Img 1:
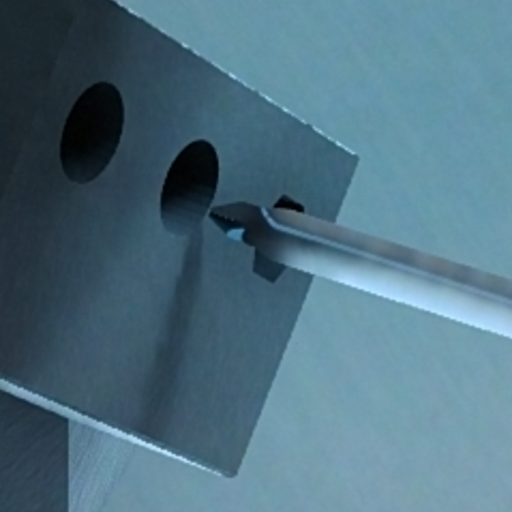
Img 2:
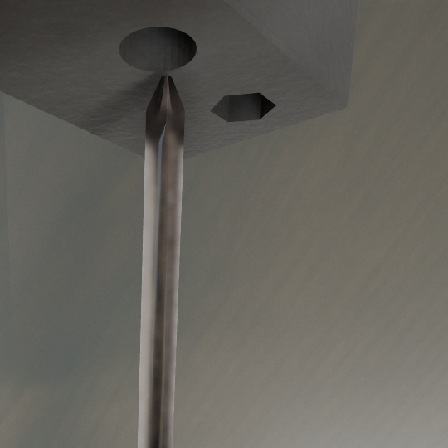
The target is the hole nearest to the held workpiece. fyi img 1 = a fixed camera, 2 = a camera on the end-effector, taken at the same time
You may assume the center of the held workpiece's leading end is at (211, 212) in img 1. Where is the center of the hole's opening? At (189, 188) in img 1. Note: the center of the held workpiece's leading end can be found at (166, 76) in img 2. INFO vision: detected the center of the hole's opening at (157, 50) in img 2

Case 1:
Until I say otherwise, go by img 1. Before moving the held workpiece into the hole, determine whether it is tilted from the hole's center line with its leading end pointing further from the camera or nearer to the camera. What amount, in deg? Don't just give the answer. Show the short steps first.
Leading end at (211, 212)
30 mm back along its center line: (492, 302)
If it were straight, that would be at (493, 307)
The difference has a component of 1.7 px nearer to the camera
At about 5.04 px/mm, that's 1.7 / 5.04 = 0.3 mm
Its back end leans asin(0.3 / 30) = 1° that way, so its leading end points further from the camera
=> further, 1 deg
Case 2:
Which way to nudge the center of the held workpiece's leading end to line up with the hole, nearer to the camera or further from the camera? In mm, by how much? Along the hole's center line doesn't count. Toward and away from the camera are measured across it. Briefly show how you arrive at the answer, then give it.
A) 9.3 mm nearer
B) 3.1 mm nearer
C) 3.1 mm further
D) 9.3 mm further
Img 1: leading end at (211, 212), hole at (189, 188)
Img 2: leading end at (166, 76), hole at (157, 50)
Let g be the gap along the axis, d the offset away from img 1's camera, and s the offset downward in img 1
s ≈ 1.5 mm
In img 1 it looks 2.6 mm out along the axis: 0.86 g + 0.51 d = 2.6
In img 2 it looks 1.2 mm across the axis (right is positive): 0.73 d - 0.69 s = 1.2
Solving: g = 1.2 mm, d = 3.1 mm
=> B
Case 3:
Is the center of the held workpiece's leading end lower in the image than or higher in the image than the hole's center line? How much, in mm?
lower, 1.5 mm
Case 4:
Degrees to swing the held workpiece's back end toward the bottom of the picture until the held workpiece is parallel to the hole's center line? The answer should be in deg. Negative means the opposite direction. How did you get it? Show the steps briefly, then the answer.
Leading end at (211, 212)
30 mm back along its center line: (492, 302)
If it were straight, that would be at (493, 307)
The difference has a component of 4.6 px toward the top of the picture
At about 11.48 px/mm, that's 4.6 / 11.48 = 0.4 mm
Its back end leans asin(0.4 / 30) = 1° that way, so its leading end points toward the bottom of the picture
=> 1
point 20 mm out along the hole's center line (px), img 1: (375, 250)
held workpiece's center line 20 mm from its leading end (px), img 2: (161, 251)
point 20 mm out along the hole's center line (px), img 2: (152, 236)
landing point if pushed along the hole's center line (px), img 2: (166, 65)
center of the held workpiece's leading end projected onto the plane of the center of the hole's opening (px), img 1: (200, 208)
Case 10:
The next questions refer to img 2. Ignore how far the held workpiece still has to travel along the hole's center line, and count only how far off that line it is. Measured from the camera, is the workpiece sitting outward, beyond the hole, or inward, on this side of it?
Outward
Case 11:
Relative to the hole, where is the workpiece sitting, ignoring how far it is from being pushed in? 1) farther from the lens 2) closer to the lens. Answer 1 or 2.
1
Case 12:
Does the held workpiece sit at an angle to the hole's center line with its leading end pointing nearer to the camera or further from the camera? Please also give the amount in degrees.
further, 1 deg
